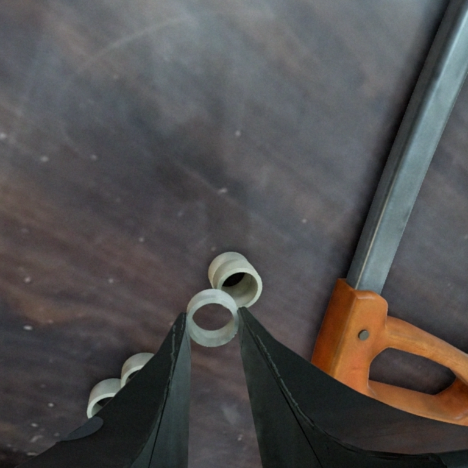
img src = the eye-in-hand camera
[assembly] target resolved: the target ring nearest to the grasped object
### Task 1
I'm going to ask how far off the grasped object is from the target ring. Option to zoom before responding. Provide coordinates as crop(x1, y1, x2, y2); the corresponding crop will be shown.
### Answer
crop(110, 180, 290, 360)
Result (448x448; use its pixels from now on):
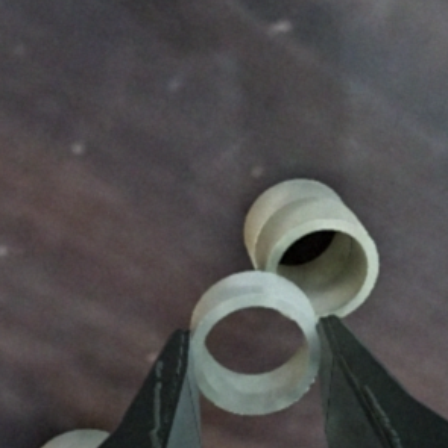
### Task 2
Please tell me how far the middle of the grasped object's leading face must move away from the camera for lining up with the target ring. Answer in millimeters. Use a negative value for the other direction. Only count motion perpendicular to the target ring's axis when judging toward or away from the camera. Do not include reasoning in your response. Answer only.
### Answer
0
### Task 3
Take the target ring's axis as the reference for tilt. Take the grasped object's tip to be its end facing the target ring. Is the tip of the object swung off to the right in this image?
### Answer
Yes.
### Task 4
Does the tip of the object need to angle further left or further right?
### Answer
Further left
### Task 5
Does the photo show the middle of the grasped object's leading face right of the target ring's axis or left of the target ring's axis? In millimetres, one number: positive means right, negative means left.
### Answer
-15
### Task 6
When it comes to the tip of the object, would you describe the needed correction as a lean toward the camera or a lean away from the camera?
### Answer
Toward
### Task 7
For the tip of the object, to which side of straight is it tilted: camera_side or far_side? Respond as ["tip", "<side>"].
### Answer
["tip", "far_side"]
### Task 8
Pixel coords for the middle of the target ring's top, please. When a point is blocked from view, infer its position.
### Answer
x=322, y=272
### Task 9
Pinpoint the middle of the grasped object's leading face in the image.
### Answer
x=253, y=329
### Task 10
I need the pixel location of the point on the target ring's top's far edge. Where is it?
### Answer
x=341, y=318
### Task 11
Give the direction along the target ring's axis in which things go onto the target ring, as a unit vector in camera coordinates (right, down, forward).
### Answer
[-0.24, -0.32, 0.92]
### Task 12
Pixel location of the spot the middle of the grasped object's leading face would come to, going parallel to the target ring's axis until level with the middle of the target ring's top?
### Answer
x=246, y=307
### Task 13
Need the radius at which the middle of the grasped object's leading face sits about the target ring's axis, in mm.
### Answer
15 mm
